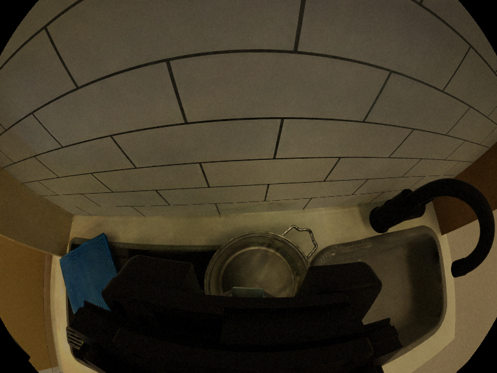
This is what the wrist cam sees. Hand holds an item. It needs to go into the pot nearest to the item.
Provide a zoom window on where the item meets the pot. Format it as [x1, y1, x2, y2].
[130, 143, 360, 373]
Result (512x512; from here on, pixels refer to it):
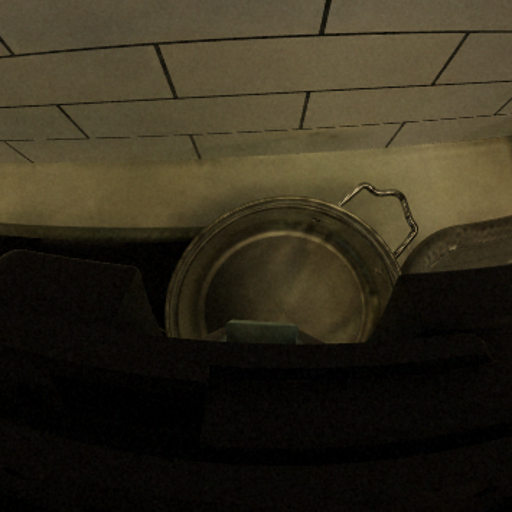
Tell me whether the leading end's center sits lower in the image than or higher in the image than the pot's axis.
lower
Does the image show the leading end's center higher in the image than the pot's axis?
no
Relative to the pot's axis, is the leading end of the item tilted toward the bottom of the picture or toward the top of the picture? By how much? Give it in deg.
Unclear from this view: somewhere between 30.0 deg up and 45.0 deg down. A closer look or another angle would help.
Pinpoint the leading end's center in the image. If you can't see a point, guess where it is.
[260, 350]
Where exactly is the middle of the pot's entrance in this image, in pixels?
[289, 314]
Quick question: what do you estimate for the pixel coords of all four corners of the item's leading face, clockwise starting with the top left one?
[230, 319], [293, 322], [290, 380], [227, 377]
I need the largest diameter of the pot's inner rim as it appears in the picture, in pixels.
235 px
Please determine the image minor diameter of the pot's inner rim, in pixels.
223 px
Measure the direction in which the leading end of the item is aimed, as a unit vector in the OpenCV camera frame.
[-0.01, 0.45, 0.90]
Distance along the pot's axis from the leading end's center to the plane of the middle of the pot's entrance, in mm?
Unclear when looking along the axis: roughly 0 to 11 mm. A side view would settle it.
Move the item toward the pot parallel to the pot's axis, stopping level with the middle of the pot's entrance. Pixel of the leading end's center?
[260, 348]
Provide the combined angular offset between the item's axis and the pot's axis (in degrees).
0.3 deg
